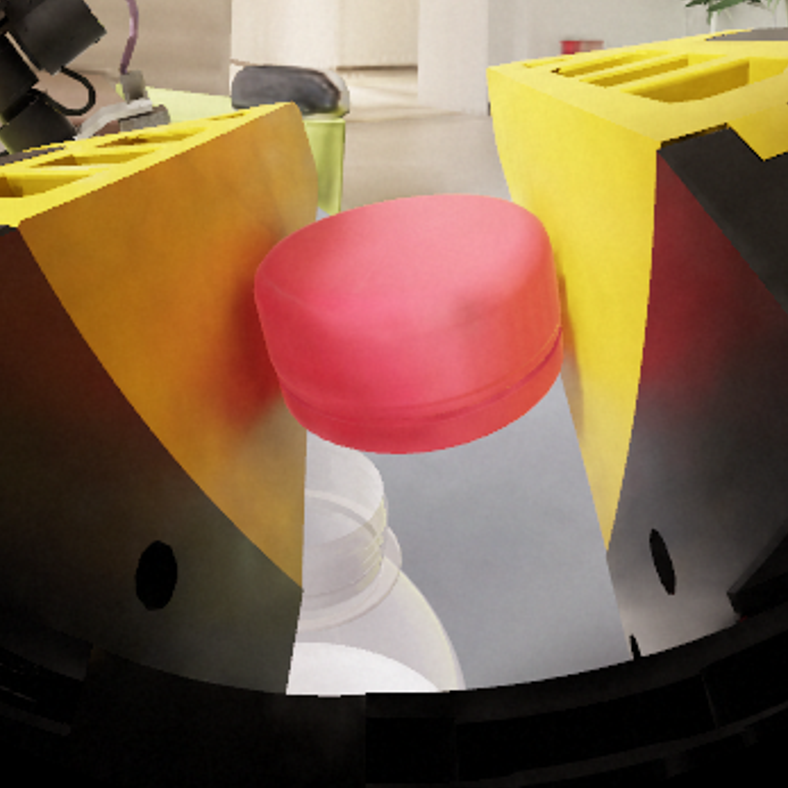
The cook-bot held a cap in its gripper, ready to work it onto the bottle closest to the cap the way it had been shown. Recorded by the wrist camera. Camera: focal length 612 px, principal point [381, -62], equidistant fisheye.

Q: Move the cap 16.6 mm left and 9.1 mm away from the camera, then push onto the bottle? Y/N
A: No. Tilt the cap's tail end 11° right, pivoting on its leading end. Then make that move, and push it straight on.
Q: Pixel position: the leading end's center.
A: [422, 366]
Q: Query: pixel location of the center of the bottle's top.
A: [287, 498]
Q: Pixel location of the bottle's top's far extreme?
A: [294, 443]
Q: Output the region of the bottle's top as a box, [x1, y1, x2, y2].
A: [187, 444, 387, 564]
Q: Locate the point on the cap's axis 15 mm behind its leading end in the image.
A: [400, 253]
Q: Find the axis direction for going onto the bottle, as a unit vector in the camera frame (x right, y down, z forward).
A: [-0.02, 0.99, -0.15]
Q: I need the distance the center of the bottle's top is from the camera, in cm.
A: 10.0 cm
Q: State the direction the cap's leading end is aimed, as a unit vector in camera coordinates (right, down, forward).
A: [0.17, 0.98, -0.10]
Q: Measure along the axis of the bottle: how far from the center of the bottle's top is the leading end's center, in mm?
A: 30.9 mm
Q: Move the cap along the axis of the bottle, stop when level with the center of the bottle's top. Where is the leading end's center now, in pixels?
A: [411, 541]
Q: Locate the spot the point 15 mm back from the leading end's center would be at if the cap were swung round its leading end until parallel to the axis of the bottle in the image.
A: [427, 249]
